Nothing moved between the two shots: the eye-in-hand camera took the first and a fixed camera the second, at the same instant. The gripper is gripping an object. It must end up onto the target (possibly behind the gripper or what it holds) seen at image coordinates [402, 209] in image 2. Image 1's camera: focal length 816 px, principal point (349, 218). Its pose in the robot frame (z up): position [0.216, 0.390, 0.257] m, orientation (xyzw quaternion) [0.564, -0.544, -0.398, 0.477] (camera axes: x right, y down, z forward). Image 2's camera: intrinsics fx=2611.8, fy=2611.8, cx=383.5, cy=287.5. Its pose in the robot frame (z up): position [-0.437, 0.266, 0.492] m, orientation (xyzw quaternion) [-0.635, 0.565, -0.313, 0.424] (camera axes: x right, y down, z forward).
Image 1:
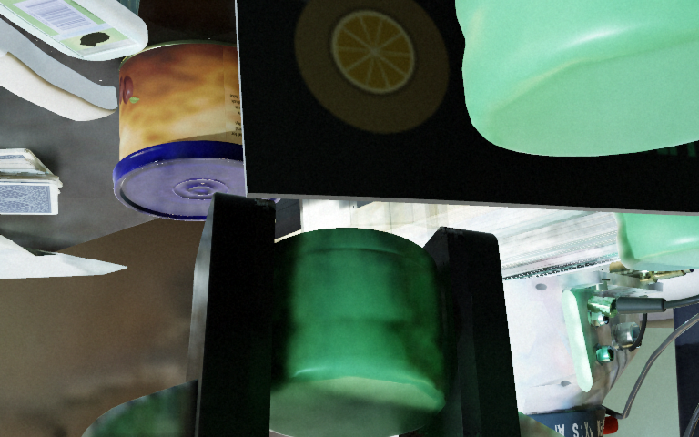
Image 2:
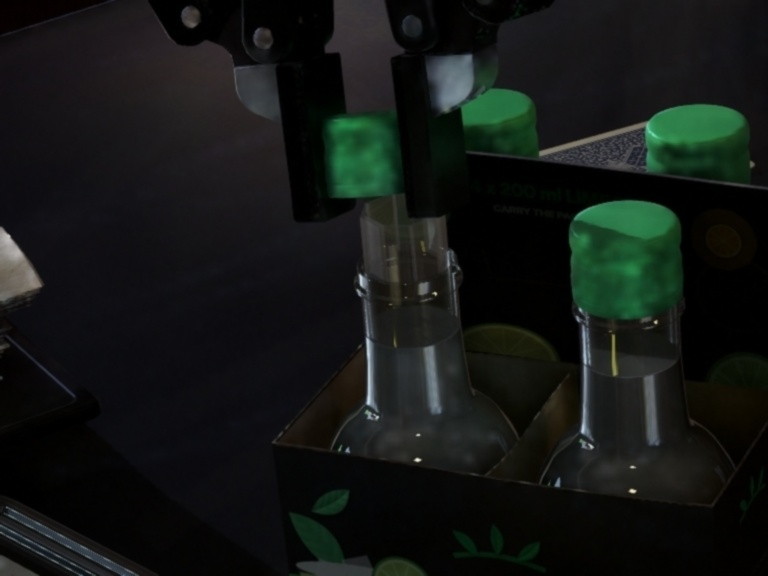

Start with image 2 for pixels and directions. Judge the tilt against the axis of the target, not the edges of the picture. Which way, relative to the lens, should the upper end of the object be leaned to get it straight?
Toward the lens
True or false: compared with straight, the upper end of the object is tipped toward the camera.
False
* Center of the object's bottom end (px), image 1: (343, 276)
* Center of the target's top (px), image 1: (374, 239)
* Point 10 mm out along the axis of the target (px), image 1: (379, 313)
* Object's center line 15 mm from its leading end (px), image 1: (345, 383)
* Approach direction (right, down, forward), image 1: [-0.07, -0.97, 0.23]
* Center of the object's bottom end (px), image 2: (381, 191)
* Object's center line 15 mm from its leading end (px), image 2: (375, 128)
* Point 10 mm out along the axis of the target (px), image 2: (398, 171)
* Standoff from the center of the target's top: 4.8 mm
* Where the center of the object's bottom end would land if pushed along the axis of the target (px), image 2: (383, 210)
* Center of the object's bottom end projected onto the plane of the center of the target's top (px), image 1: (340, 241)
